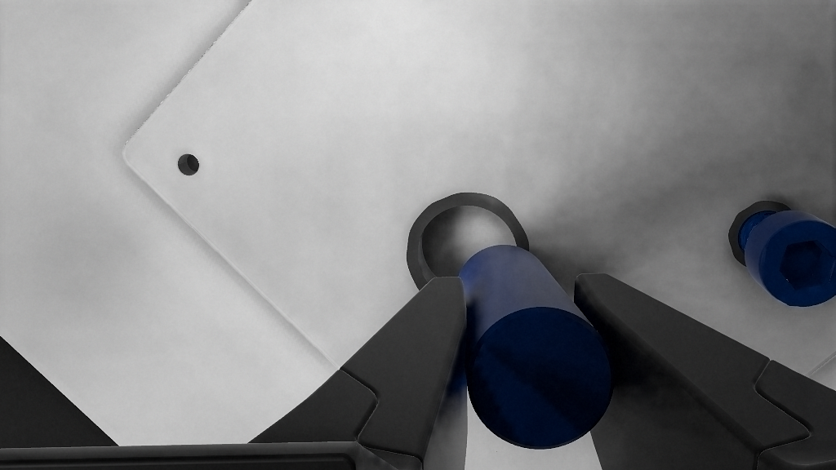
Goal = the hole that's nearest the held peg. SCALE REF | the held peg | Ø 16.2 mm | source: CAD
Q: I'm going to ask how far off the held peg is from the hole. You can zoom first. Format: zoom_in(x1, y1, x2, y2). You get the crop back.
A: zoom_in(330, 80, 720, 470)
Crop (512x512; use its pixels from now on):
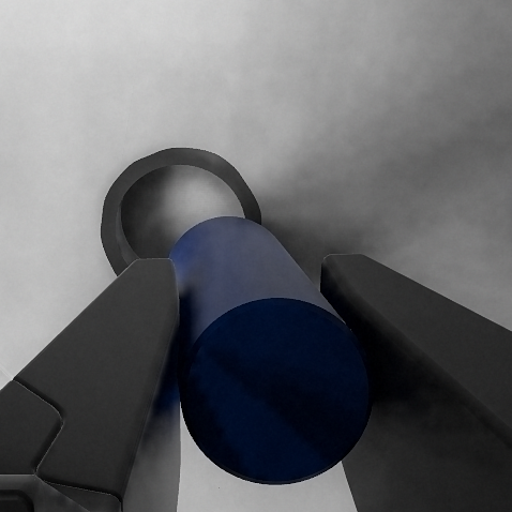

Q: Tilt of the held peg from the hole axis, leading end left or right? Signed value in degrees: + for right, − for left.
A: -5

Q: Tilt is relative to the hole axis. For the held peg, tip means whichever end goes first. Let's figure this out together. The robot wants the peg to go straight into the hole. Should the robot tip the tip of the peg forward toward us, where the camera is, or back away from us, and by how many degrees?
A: Forward toward us, 6 degrees.

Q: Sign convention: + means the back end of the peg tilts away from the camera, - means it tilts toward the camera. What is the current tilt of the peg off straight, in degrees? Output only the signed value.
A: -6

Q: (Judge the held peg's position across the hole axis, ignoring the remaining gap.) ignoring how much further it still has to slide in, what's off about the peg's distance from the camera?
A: it's too far

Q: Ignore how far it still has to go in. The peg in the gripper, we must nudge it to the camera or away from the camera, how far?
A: To the camera, 5.1 mm.
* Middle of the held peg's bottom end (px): [227, 277]
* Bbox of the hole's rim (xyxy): [115, 165, 245, 291]
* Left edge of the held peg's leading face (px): [164, 271]
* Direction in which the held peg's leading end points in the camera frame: [0.02, -0.13, 0.99]

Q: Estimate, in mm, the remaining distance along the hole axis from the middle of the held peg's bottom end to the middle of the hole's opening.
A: Unclear from nearly end-on: about 0 to 6 mm. A look from the side would settle it.
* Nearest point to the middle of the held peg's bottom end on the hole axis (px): [179, 234]
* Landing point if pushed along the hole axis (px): [227, 271]
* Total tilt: 7°
